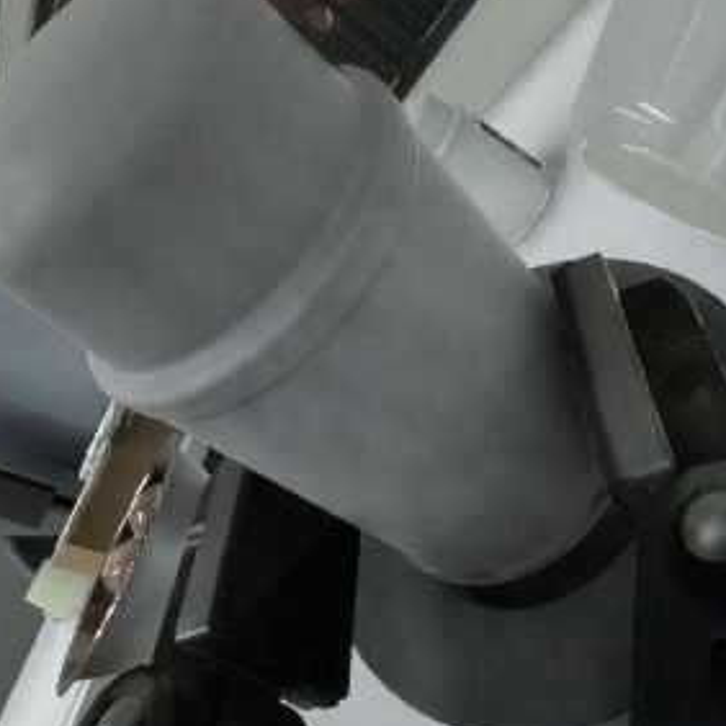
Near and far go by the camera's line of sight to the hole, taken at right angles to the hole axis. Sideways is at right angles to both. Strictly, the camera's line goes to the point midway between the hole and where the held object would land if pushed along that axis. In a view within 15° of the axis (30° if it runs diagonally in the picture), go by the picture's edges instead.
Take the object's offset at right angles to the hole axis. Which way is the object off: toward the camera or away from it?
Away from the camera, 3.6 mm.
